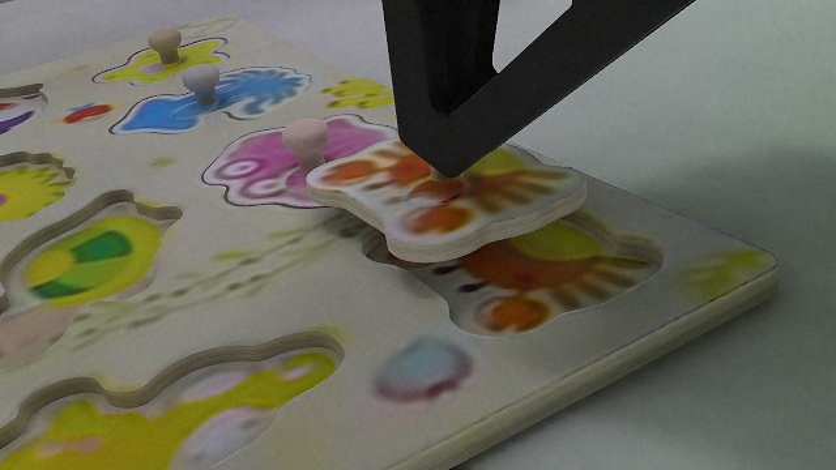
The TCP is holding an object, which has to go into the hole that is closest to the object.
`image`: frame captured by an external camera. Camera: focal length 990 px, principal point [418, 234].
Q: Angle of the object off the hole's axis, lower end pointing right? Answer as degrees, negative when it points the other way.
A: 0
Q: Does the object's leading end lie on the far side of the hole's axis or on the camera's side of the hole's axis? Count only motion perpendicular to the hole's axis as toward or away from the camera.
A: far side
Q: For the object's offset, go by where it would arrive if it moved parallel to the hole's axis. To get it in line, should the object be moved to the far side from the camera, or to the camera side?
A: To the camera side, 14.9 mm.
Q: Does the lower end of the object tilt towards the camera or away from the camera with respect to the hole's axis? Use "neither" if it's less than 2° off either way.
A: neither
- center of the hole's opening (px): [502, 249]
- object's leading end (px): [440, 193]
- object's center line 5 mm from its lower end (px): [436, 171]
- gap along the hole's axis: 7.8 mm
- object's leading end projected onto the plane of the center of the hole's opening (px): [445, 225]
